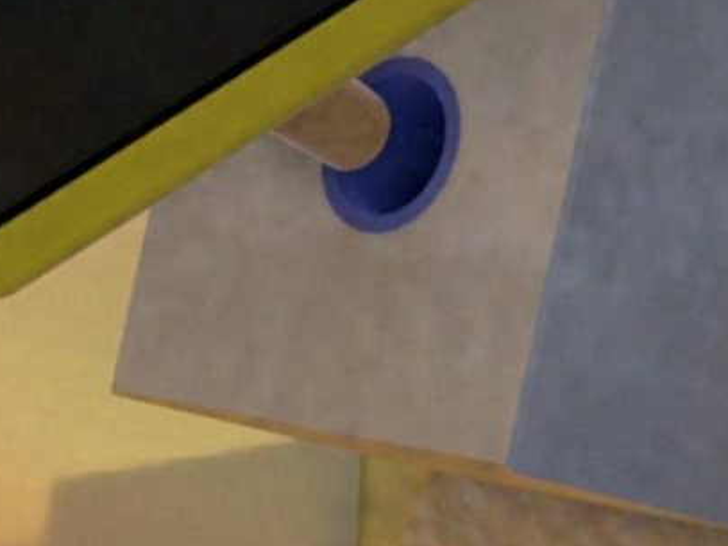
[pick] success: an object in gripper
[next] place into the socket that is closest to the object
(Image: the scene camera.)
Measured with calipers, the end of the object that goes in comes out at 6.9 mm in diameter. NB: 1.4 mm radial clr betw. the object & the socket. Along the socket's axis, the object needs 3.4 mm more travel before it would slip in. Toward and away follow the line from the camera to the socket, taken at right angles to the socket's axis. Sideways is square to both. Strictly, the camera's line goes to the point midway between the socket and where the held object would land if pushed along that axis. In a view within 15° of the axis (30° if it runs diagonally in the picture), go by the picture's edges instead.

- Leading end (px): (356, 132)
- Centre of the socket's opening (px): (389, 144)
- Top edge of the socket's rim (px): (416, 76)
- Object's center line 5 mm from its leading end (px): (320, 109)
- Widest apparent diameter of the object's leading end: 86 px
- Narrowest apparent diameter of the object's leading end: 71 px
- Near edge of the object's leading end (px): (390, 146)
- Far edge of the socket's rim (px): (341, 125)
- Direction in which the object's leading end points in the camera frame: [0.52, 0.17, 0.84]
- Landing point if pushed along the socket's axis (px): (389, 145)

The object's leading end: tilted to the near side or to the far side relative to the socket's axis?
Far side

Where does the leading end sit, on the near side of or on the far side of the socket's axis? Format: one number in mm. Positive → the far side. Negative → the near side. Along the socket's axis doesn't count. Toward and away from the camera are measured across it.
0

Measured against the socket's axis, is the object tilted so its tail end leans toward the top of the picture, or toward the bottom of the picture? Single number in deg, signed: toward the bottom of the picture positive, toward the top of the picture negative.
-6

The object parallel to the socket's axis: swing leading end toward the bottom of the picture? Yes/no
No
